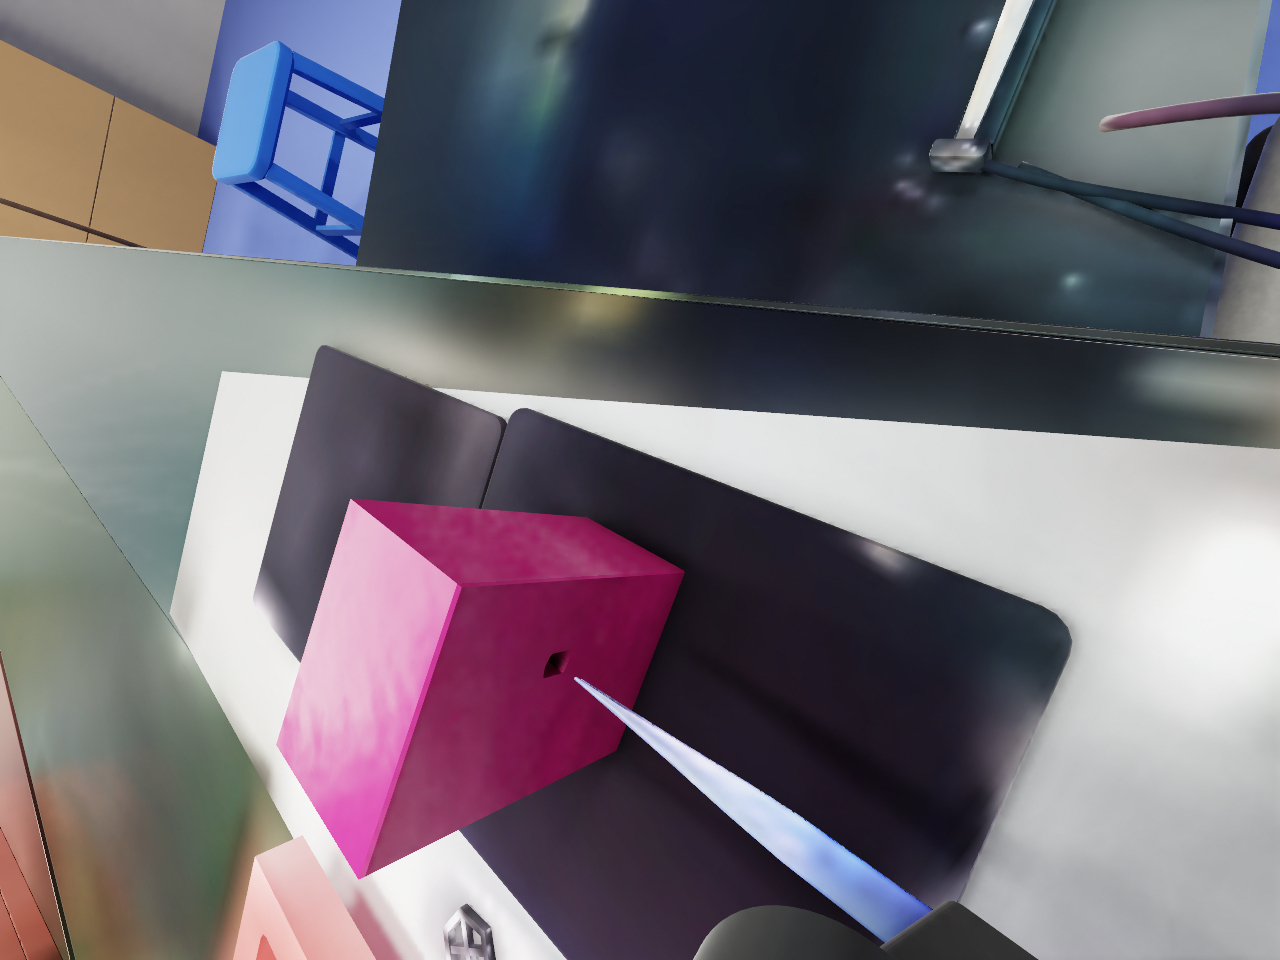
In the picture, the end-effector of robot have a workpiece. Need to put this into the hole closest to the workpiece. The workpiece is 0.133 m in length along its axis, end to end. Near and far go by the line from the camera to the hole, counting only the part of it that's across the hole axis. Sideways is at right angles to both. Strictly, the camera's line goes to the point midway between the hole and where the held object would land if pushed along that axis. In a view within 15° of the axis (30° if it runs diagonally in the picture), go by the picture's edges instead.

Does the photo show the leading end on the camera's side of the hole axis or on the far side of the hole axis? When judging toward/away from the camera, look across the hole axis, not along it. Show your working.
Leading end at [578, 679], hole at [556, 663]
Gap along the axis ≈ 9.7 mm
Pushed straight in, it lands at [547, 654]
Its miss has a component of 13.2 px towards the camera
Scale that way ≈ 2.42 px/mm
Offset = 13.2 / 2.42 = 5.5 mm
So: camera's side
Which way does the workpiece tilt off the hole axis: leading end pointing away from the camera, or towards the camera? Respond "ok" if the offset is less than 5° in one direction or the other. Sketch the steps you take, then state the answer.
If it were straight, the workpiece would be seen about 61° from end-on
It's seen about 70° from end-on
Its back end leans 70 - 61 = 9° away from the camera, so its leading end points towards the camera
So: towards
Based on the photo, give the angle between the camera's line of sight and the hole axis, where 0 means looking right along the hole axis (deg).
58
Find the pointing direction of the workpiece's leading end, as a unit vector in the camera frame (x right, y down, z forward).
[-0.81, -0.42, 0.42]
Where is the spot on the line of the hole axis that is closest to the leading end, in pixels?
[587, 688]
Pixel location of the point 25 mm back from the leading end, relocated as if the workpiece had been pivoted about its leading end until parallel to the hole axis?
[673, 754]
